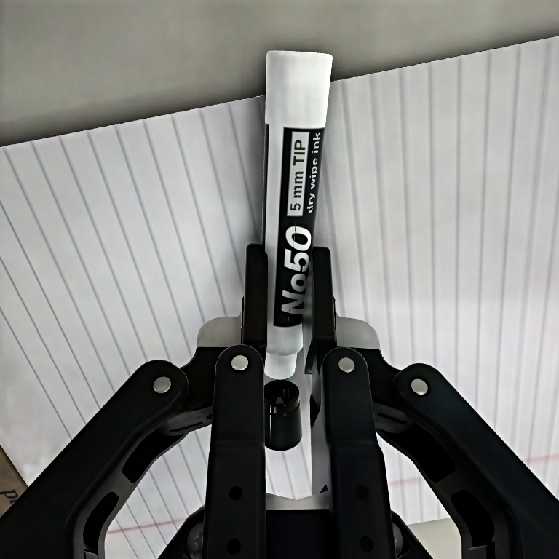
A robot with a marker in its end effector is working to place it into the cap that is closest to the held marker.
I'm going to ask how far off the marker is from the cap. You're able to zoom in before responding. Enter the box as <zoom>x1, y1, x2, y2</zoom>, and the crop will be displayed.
<zoom>200, 290, 380, 470</zoom>
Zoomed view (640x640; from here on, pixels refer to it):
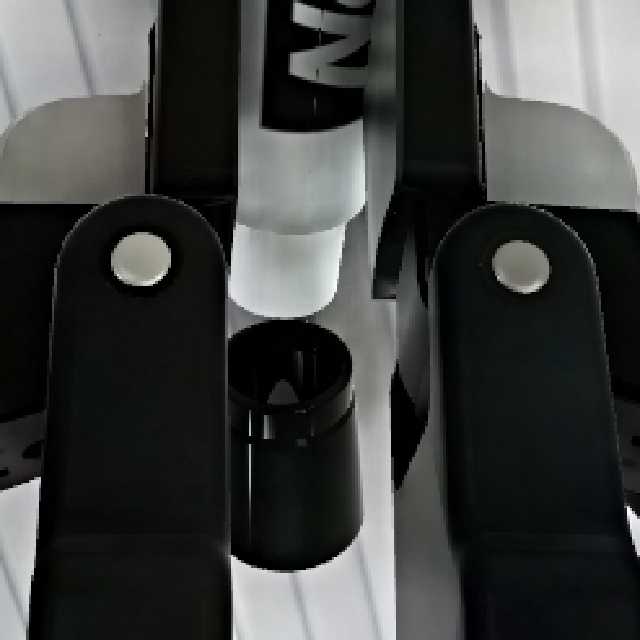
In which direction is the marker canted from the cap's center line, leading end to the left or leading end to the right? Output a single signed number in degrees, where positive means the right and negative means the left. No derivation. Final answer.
-4
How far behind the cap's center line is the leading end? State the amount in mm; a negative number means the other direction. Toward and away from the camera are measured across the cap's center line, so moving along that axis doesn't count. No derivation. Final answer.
0
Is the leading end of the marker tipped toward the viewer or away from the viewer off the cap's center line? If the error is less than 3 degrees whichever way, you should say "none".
none
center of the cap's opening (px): [283, 362]
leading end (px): [280, 281]
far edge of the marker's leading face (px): [279, 246]
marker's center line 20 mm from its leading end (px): [291, 124]
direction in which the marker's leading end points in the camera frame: [-0.05, 0.89, 0.45]
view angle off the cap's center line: 49 degrees
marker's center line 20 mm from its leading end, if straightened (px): [275, 123]
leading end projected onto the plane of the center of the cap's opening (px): [283, 360]
